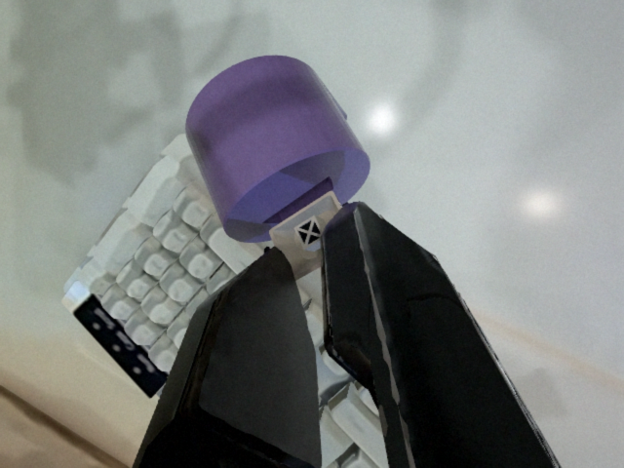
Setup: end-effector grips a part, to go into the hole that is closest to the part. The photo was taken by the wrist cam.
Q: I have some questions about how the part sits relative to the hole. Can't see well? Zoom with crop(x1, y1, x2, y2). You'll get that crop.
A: crop(220, 150, 370, 300)
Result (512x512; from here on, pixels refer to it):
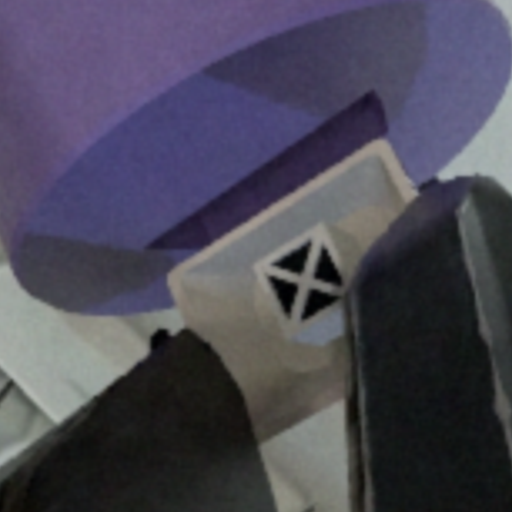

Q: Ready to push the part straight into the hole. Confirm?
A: Not yet. Swing the part's tail end 2° right, pivoting on its leading end. Shift the part 2.9 mm towards the camera. Then guide it straight in.

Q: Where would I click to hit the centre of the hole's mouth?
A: (277, 182)

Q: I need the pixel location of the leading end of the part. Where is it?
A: (291, 217)

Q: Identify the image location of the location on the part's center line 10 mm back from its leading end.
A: (336, 313)

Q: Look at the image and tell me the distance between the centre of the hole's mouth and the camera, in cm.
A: 9.1 cm

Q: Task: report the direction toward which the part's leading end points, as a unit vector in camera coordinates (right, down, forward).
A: [-0.40, -0.86, 0.32]

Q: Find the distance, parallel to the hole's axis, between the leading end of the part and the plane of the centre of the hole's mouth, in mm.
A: 2.4 mm

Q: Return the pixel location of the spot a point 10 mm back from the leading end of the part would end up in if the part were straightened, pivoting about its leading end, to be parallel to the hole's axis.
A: (340, 312)

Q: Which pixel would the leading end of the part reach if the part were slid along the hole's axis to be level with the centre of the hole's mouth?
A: (280, 195)
